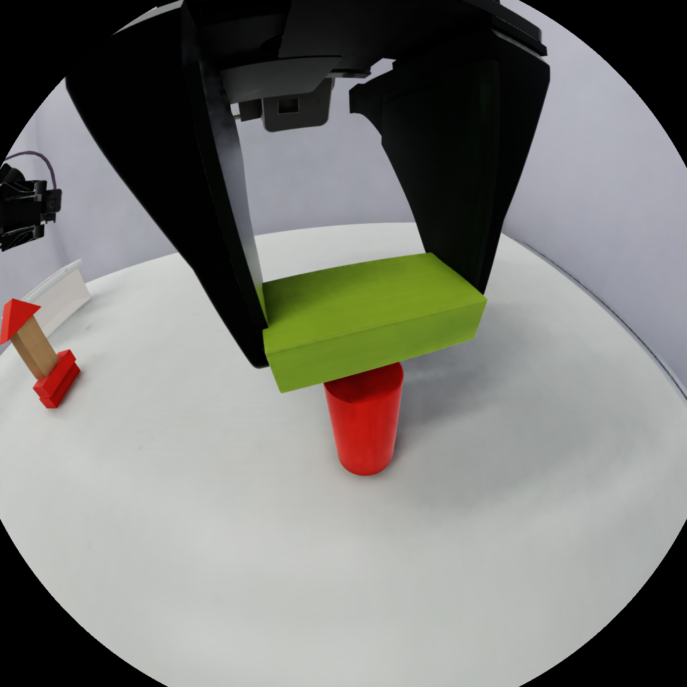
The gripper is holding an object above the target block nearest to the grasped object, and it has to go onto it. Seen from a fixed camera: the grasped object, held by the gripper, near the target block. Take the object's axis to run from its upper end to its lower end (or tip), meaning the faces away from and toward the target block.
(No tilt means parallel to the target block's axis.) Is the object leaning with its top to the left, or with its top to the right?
Top to the right

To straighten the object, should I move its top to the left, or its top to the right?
Top to the left

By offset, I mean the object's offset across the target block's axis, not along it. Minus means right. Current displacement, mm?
-2.2 mm

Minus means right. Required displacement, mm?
2.2 mm

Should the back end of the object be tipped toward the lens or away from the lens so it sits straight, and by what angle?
Away from the lens, 6°

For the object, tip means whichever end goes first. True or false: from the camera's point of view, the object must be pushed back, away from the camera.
True

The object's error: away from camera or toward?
Toward the camera.
